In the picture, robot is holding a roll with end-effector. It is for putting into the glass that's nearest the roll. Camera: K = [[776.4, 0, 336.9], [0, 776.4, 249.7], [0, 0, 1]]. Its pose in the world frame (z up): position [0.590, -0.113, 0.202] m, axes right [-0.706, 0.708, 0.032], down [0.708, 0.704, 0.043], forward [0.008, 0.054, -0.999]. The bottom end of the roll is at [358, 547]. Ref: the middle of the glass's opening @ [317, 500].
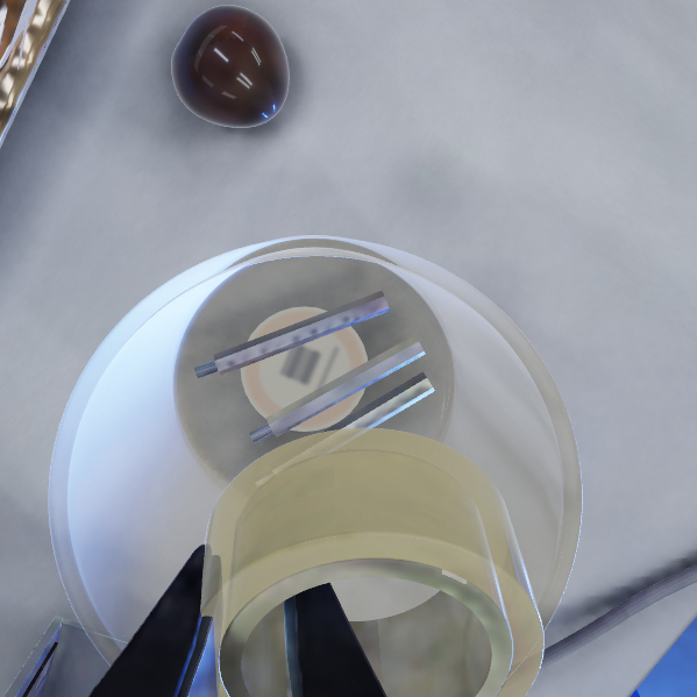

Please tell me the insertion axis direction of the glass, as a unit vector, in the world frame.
[0.00, 0.00, -1.00]

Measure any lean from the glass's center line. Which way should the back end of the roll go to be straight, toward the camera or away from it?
Toward the camera, by 24°.

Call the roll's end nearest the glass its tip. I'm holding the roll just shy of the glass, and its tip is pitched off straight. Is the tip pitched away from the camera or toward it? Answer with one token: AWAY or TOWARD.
TOWARD

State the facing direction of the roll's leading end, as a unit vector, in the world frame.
[-0.28, -0.29, -0.92]

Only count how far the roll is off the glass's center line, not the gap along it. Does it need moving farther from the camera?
No.

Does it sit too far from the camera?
Yes.

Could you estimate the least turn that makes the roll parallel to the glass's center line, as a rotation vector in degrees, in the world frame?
[17, -17, 0]

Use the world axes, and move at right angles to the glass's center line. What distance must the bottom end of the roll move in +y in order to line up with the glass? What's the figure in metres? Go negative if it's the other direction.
-0.0057

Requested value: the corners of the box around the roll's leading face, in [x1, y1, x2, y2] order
[205, 425, 510, 650]

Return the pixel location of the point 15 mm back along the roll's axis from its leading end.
[365, 647]

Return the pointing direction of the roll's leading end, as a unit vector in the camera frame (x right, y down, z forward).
[-0.03, -0.44, 0.90]

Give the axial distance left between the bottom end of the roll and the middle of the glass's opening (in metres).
0.0105 m

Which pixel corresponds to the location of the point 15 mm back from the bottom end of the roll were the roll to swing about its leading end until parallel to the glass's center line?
[366, 603]

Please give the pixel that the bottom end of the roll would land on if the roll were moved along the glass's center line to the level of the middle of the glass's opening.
[354, 517]
